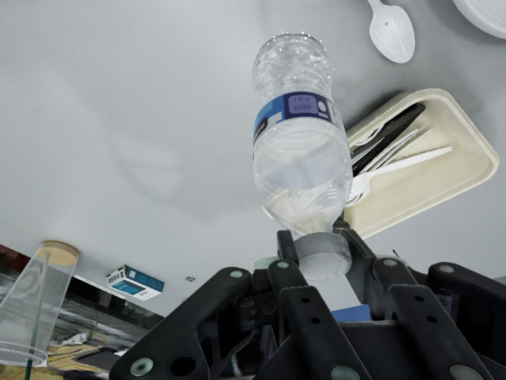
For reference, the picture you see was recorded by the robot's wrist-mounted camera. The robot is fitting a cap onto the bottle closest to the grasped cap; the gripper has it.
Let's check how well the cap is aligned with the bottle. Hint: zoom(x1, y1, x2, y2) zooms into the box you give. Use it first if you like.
zoom(240, 170, 360, 290)
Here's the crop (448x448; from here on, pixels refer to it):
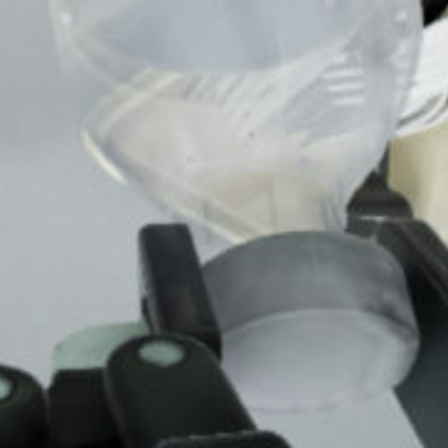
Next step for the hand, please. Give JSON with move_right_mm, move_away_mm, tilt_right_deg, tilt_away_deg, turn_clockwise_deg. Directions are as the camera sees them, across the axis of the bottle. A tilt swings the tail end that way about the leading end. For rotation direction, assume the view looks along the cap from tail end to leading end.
{"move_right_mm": -3.6, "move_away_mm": 0.0, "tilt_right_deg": -2, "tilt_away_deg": -1, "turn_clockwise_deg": 0}
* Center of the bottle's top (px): (263, 278)
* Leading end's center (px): (292, 287)
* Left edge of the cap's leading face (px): (184, 300)
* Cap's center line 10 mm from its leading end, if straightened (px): (301, 353)
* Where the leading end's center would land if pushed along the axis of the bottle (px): (290, 276)
